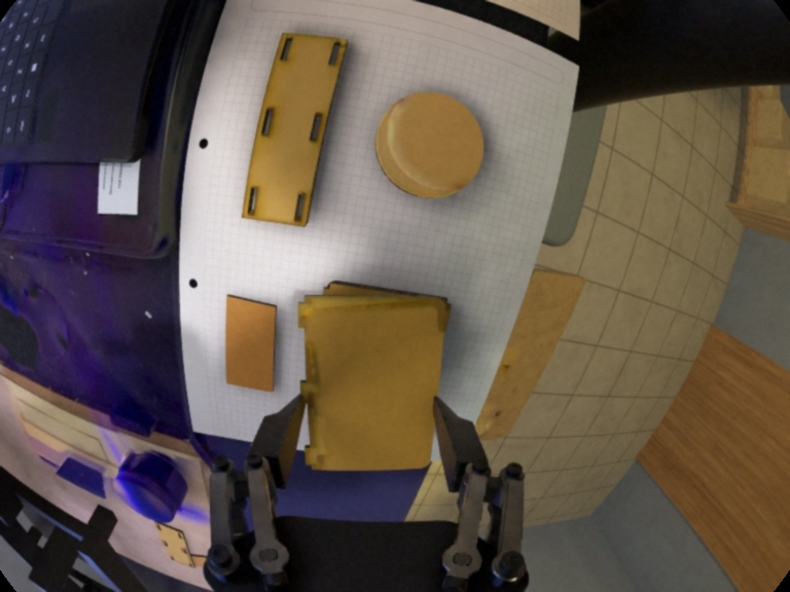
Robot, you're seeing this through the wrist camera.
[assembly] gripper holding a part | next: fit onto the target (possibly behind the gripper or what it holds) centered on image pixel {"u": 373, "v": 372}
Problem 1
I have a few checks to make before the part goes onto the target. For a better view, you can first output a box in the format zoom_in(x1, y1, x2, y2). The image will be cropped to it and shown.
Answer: zoom_in(230, 200, 530, 500)
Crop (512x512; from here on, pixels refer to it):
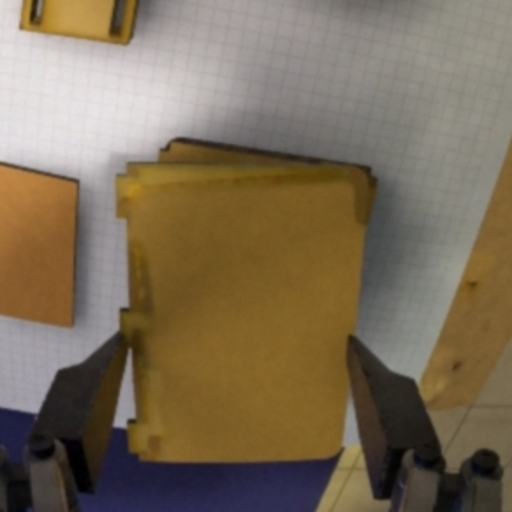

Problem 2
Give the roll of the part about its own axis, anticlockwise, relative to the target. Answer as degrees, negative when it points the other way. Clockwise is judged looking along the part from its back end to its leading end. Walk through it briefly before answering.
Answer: Across its leading end, its midline runs from x=121, y=323 to x=353, y=327
Matched to the target, that would run from x=121, y=308 to x=350, y=341
So it's rolled about 8° anticlockwise
Final answer: 8

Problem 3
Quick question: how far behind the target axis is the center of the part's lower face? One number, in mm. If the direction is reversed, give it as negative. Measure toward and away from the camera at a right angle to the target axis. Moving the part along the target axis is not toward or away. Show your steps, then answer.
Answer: Leading end at x=238, y=327, target at x=245, y=295
Gap along the axis ≈ 23.6 mm
Pushed straight on, it lands at x=235, y=288
Its miss has a component of 7.9 px toward the viewer
Scale that way ≈ 2.39 px/mm
Offset = 7.9 / 2.39 = 3.3 mm
Final answer: -3.3

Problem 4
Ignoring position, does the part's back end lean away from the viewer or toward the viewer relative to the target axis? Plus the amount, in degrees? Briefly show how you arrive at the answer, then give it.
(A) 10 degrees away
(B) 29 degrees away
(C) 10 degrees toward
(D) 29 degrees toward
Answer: If it were straight, the part would be seen about 36° from end-on
It's seen about 26° from end-on
Its back end leans 36 - 26 = 10° toward the viewer, so its leading end points away from the viewer
Final answer: C
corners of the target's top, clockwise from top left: x=159, y=138, x=382, y=175, x=311, y=408, x=131, y=389
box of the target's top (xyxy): [131, 138, 382, 408]
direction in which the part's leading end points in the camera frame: [-0.10, -0.16, 0.98]
